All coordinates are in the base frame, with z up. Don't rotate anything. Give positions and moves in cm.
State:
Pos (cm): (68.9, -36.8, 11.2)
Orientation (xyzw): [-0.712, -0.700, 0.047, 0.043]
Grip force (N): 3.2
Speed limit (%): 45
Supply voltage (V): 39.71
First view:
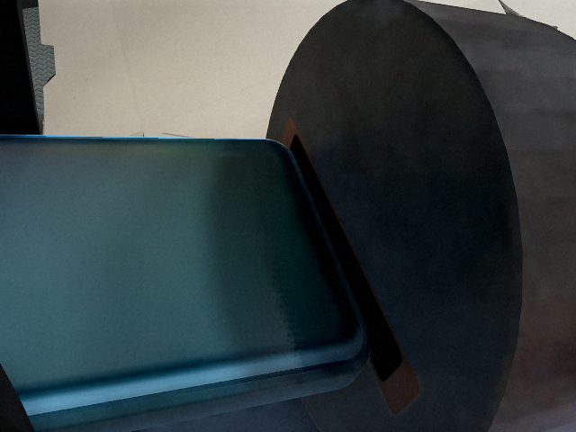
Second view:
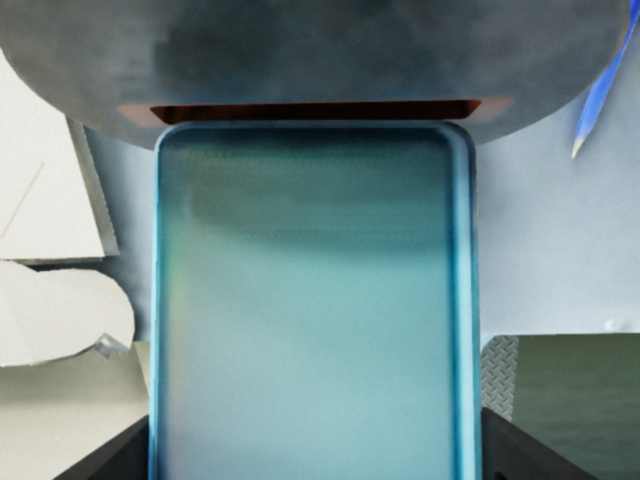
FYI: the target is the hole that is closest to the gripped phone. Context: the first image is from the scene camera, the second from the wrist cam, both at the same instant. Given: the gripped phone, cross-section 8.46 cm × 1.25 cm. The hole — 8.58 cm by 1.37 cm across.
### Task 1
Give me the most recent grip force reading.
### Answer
3.2 N
